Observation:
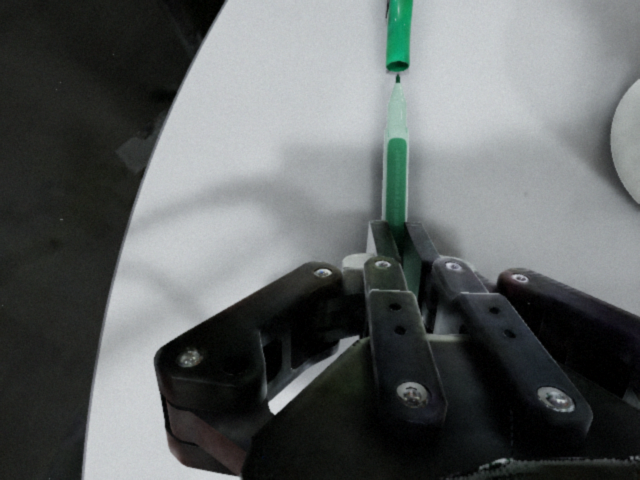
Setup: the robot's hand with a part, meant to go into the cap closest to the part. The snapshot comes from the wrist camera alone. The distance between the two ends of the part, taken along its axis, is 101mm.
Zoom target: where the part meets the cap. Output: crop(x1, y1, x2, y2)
crop(350, 20, 460, 130)
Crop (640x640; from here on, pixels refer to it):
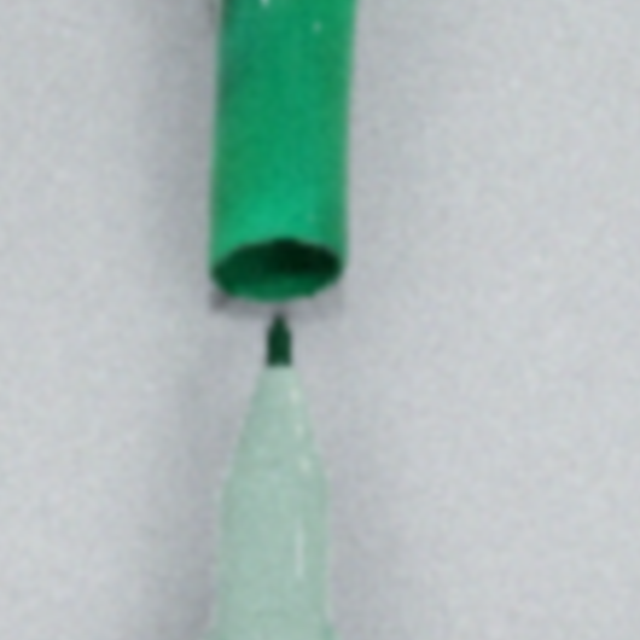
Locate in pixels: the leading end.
[279, 308]
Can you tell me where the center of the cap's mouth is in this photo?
[277, 270]
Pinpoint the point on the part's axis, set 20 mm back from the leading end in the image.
[273, 573]
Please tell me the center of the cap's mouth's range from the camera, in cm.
19.7 cm
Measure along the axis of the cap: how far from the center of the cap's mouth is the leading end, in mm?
4 mm
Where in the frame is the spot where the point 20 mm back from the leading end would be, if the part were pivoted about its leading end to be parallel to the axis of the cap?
[276, 574]
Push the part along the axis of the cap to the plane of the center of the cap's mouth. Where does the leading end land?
[280, 257]
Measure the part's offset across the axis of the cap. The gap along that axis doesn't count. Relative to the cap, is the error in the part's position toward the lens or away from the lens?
Toward the lens
